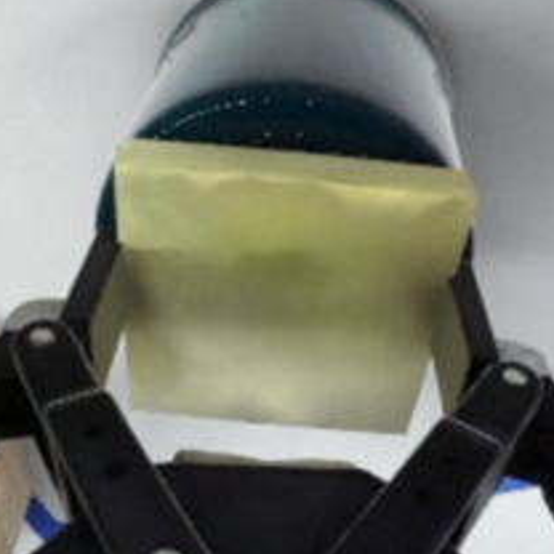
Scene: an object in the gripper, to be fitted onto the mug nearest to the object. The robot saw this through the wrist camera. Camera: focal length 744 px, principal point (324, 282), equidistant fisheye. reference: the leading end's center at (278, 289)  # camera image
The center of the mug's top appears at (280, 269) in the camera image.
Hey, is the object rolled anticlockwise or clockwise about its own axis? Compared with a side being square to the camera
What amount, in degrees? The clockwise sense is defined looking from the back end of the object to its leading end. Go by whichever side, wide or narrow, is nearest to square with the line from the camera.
0 deg
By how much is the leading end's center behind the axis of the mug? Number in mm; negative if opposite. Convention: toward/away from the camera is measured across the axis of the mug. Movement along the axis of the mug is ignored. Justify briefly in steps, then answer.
Leading end at (278, 289), mug at (280, 269)
Gap along the axis ≈ 2.5 mm
Pushed straight on, it lands at (279, 283)
Its miss has a component of 13.9 px away from the viewer
Scale that way ≈ 3.16 px/mm
Offset = 13.9 / 3.16 = 4.4 mm
Final answer: +4.4
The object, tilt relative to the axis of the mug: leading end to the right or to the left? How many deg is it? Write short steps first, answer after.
Leading end at (278, 289)
10 mm back along its center line: (275, 316)
If it were straight, that would be at (275, 316)
The difference has a component of 0.2 px to the right
At about 4.23 px/mm, that's 0.2 / 4.23 = 0.0 mm
Its back end leans asin(0.0 / 10) = 0° that way
Final answer: 0 deg
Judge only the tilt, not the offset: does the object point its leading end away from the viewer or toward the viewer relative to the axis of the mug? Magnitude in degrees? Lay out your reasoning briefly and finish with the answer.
If it were straight, the object would be seen about 40° from end-on
It's seen about 39° from end-on
Its back end leans 40 - 39 = 1° toward the viewer, so its leading end points away from the viewer
Final answer: away, 1 deg
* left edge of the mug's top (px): (95, 247)
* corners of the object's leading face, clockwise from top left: (121, 131), (468, 171), (401, 409), (133, 380)
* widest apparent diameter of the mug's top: 372 px
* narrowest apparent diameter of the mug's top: 299 px
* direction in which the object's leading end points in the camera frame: [0.02, -0.62, 0.78]
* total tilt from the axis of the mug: 0 deg
